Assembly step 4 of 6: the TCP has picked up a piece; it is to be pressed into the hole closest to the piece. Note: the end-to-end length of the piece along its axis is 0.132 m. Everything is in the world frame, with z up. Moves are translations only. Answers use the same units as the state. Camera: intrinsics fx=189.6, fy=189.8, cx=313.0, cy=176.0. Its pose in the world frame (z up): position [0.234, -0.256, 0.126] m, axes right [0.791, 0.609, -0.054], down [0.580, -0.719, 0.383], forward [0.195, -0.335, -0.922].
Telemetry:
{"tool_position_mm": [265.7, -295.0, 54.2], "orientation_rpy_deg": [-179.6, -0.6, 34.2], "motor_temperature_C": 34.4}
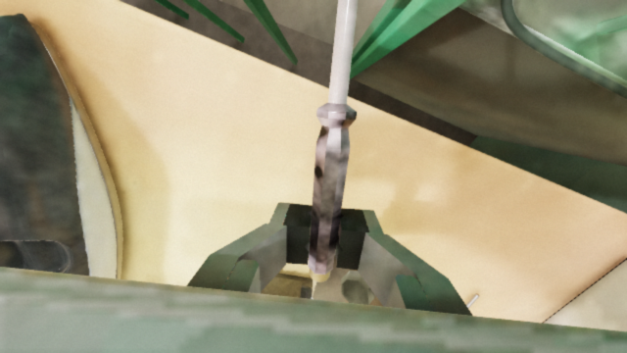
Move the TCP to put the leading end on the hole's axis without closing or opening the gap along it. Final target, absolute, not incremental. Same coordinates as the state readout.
[281.1, -285.8, 58.2]
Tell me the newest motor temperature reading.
34.4 C
